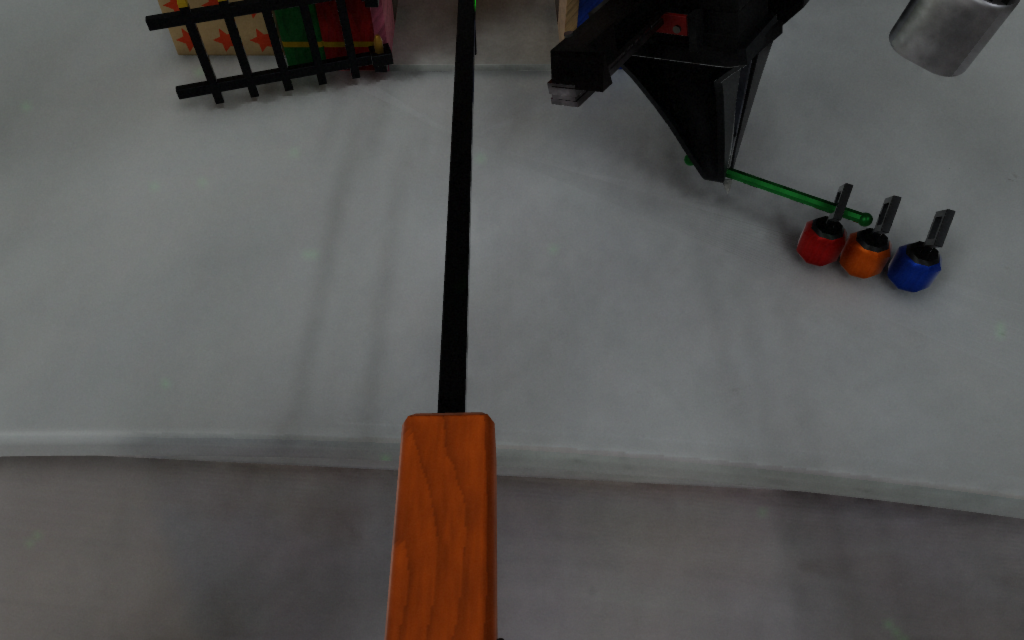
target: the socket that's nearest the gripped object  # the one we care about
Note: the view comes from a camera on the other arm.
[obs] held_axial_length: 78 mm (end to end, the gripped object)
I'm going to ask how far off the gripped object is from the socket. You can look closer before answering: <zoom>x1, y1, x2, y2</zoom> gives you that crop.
<zoom>770, 150, 890, 270</zoom>
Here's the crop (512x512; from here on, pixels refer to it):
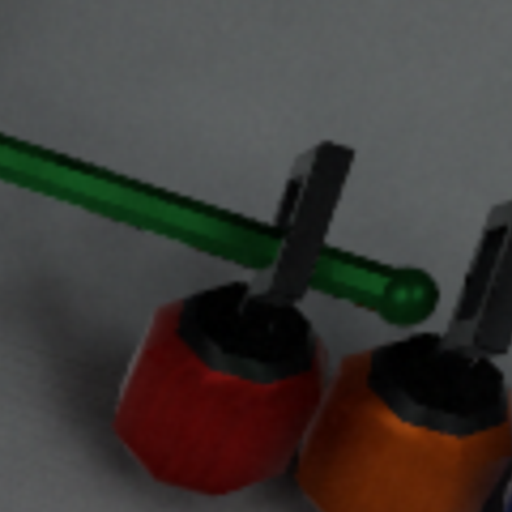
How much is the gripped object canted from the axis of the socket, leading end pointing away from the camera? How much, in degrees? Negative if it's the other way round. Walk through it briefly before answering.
If it were straight, the gripped object would be seen about 80° from end-on
It's seen about 94° from end-on
Its back end leans 94 - 80 = 14° farther from the camera, so its leading end points closer to the camera
=> -14
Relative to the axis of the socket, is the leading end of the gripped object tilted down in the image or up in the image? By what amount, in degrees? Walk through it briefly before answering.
Leading end at [436, 307]
30 mm back along its center line: [107, 194]
If it were straight, that would be at [94, 217]
The difference has a component of 25.4 px up in the image
At about 11.27 px/mm, that's 25.4 / 11.27 = 2.3 mm
Its back end leans asin(2.3 / 30) = 4° that way, so its leading end points down in the image
=> Down, 4°
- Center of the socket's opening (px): [482, 274]
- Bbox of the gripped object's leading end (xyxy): [424, 282, 448, 332]
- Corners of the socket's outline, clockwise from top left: [487, 231], [509, 224], [476, 318], [455, 322]
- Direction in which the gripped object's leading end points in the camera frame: [0.82, 0.40, -0.41]
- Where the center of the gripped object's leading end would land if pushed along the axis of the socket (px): [466, 315]
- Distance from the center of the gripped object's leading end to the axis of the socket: 3.8 mm
